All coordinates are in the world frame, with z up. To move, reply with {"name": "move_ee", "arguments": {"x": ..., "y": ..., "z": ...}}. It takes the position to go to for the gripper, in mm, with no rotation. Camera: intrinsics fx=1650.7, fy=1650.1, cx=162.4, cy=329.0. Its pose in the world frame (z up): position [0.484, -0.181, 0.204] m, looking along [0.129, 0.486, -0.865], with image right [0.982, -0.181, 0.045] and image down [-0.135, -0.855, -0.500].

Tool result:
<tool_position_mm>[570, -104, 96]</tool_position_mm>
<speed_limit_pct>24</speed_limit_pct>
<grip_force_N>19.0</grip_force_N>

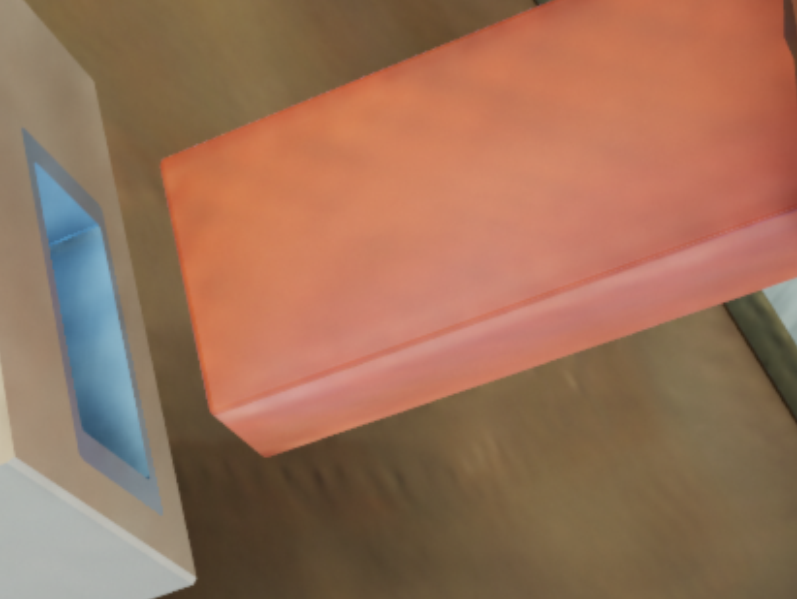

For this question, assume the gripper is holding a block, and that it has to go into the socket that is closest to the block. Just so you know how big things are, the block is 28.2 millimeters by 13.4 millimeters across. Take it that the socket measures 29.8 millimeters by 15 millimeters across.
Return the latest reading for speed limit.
24%
